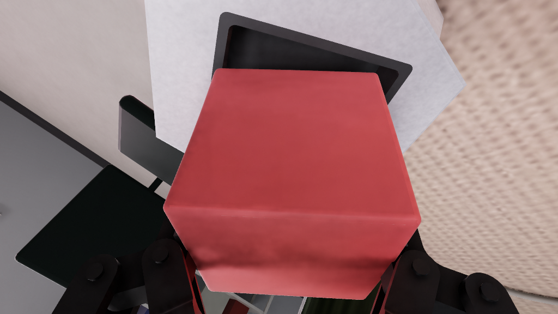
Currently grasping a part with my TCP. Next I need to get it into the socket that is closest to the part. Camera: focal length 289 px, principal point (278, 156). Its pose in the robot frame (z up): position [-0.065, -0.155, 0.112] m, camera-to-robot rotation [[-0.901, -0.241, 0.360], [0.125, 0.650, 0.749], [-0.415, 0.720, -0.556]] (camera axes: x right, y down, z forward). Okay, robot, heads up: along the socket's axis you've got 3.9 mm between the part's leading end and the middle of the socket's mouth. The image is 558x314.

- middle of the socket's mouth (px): (292, 114)
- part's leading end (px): (292, 129)
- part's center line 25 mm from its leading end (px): (290, 166)
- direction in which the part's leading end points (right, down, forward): [0.05, -0.75, 0.66]
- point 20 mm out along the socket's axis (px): (291, 143)
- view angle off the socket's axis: 41°
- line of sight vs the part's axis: 43°
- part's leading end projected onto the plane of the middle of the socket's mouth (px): (292, 124)
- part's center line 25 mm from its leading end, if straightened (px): (290, 166)
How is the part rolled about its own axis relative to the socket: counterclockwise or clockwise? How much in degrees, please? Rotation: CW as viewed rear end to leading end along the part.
15° counterclockwise
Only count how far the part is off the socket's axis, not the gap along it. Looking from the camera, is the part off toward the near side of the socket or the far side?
Far side
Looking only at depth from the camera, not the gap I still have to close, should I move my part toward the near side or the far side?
Toward the near side.
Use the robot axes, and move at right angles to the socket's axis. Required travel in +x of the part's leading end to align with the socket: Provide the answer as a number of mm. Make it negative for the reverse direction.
-0.5
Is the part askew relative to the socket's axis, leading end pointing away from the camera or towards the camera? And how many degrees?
1° away
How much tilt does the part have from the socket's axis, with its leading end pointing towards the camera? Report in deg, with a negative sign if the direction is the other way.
-1
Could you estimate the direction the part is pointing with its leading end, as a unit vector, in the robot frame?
[0.37, 0.02, -0.93]
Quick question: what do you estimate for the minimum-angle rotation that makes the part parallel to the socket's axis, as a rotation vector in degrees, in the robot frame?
[-1, 0, 0]
